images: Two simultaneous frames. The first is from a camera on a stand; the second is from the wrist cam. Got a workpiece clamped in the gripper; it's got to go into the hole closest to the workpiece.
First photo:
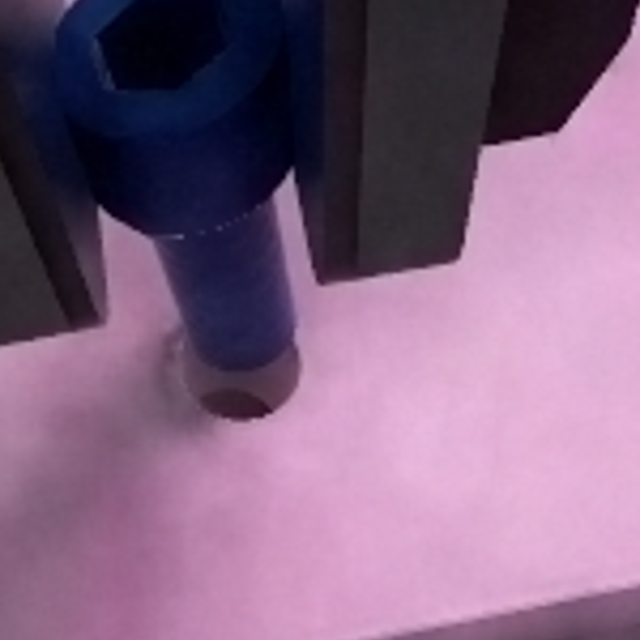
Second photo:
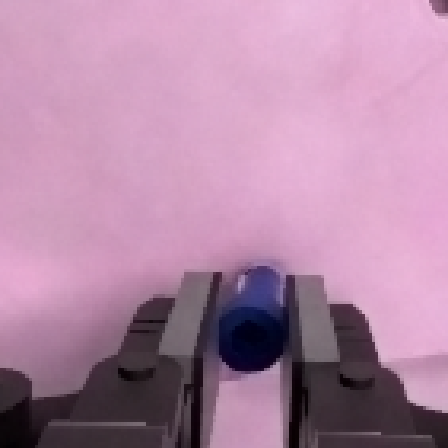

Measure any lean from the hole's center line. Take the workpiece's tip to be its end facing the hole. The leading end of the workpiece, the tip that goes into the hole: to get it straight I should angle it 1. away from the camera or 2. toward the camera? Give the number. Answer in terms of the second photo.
2
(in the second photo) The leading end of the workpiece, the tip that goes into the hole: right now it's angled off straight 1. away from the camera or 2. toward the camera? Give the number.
1
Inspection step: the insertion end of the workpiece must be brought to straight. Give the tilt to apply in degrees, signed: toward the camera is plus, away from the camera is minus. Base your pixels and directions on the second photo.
8.2°
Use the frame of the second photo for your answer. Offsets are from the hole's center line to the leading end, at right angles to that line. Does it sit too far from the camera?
No.
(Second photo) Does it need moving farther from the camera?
Yes.
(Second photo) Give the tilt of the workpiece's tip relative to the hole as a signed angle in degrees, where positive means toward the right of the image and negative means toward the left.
+10.4°
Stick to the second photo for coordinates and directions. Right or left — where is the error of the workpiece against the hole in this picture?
Right
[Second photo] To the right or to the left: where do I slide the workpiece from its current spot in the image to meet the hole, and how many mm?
To the left, 0.7 mm
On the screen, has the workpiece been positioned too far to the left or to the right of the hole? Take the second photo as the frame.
It has been positioned too far to the right.
